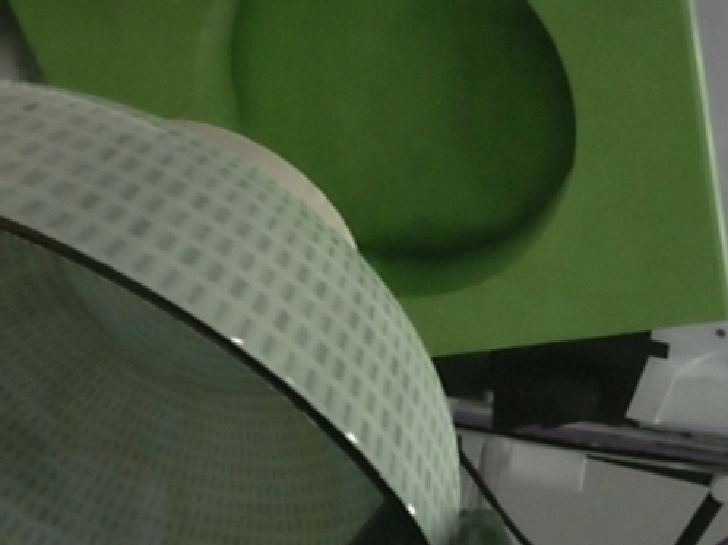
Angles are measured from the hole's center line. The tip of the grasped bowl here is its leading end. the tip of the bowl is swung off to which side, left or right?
right
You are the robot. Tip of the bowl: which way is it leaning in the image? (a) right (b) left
a
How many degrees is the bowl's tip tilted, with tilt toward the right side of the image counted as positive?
6.7°
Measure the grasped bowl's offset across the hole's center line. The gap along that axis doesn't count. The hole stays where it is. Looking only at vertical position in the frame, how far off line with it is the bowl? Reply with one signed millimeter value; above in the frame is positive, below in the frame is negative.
+2 mm
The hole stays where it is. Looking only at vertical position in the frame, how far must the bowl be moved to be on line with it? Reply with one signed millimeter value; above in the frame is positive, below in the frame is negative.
-2 mm
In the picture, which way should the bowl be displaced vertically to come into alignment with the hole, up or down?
Down
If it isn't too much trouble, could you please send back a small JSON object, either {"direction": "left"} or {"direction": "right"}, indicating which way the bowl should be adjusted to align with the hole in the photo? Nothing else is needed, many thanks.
{"direction": "right"}
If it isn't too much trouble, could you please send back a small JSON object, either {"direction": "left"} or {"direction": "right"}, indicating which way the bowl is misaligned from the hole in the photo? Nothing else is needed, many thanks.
{"direction": "left"}
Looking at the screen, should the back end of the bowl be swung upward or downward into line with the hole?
upward
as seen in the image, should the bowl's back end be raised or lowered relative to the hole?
it should be raised.
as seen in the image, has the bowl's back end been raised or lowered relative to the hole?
it's been lowered.
